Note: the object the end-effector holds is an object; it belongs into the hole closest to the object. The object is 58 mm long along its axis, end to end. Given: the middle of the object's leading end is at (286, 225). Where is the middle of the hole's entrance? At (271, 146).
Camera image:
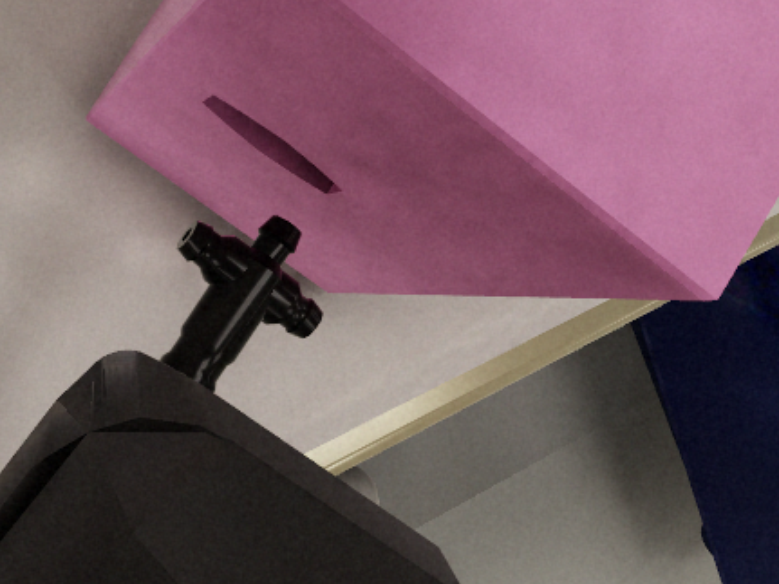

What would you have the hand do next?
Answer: Shift the object 7.3 mm left and 1.8 mm away from the camera. Then guide it straight in.

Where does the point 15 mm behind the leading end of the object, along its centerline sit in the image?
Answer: (224, 319)

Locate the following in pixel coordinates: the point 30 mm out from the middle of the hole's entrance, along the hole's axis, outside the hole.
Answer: (153, 331)

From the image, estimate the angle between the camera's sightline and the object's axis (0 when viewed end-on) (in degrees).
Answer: 76

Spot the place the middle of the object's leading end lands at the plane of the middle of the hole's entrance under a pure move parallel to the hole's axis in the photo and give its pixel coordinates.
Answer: (321, 171)
